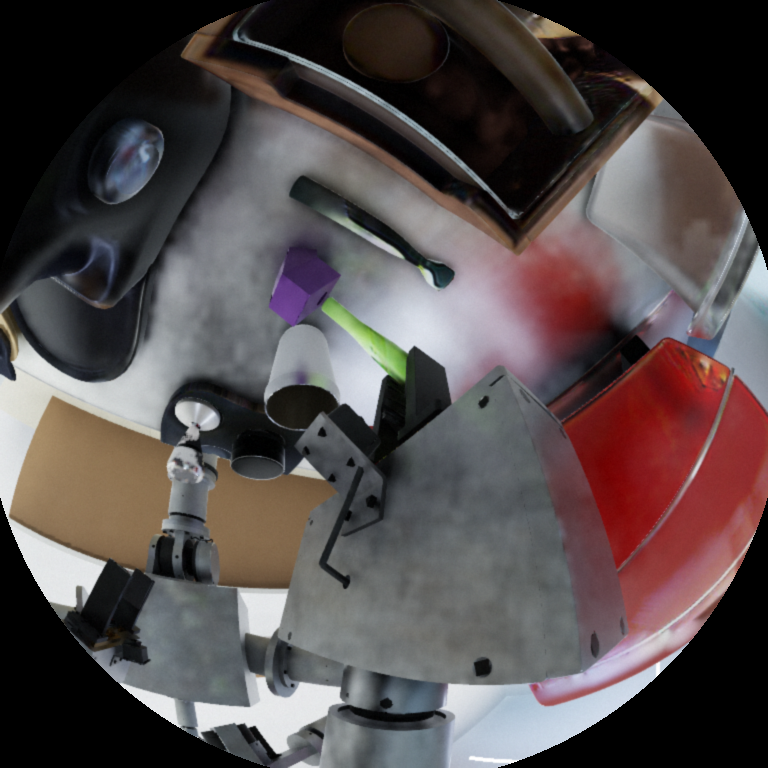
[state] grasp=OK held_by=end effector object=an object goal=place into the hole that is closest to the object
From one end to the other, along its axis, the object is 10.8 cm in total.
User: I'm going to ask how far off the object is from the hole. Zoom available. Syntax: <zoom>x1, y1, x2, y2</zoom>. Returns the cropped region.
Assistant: <zoom>280, 260, 380, 360</zoom>
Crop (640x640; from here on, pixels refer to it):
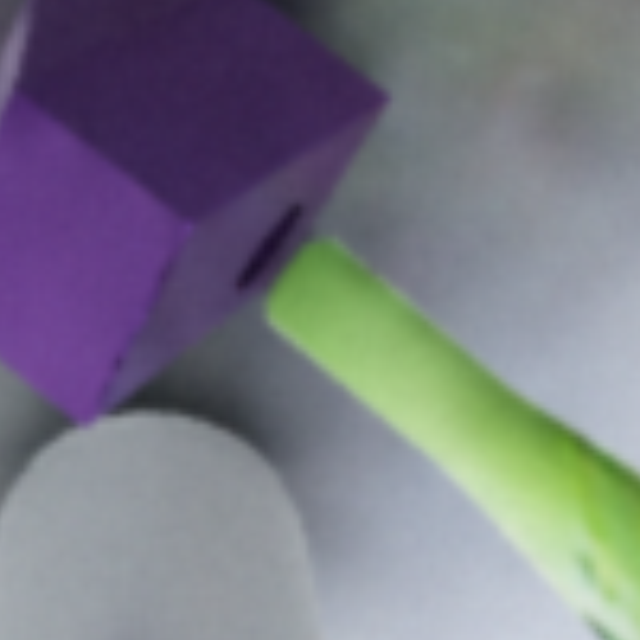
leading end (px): [286, 267]
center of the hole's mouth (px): [268, 248]
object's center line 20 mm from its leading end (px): [424, 383]
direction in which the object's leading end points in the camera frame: [-0.76, -0.64, -0.16]
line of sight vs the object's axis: 79°
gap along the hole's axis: 2.3 mm
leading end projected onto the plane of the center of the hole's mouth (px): [270, 255]
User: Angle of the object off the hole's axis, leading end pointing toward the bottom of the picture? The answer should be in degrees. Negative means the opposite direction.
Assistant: -2
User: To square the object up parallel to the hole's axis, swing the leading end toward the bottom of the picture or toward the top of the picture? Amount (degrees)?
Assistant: 2° down
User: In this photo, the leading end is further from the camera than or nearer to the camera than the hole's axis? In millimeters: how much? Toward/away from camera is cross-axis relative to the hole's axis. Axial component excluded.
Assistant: Hard to tell from this view: somewhere between 6.0 mm nearer and 9.0 mm further. A closer look or another angle would help.
